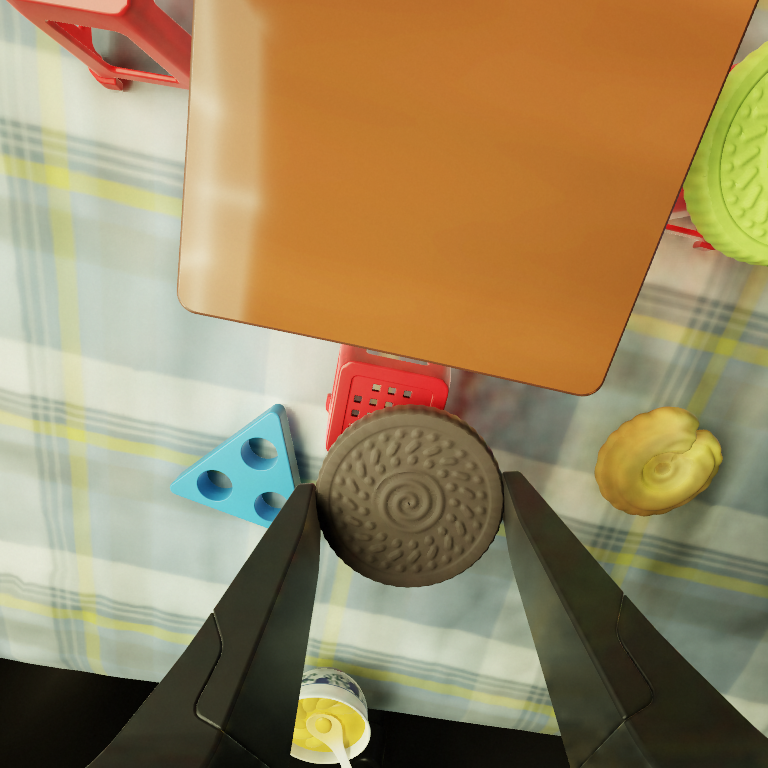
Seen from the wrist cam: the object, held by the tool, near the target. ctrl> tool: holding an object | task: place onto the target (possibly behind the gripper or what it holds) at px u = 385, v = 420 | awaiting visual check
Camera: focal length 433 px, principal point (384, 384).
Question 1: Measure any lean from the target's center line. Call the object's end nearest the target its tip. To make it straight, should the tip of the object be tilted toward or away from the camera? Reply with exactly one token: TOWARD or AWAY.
TOWARD

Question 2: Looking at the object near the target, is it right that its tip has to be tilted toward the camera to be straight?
Yes

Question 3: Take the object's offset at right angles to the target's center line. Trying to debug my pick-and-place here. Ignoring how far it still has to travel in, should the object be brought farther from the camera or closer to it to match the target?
Closer

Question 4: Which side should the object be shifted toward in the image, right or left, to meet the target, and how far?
Left, 6.1 mm
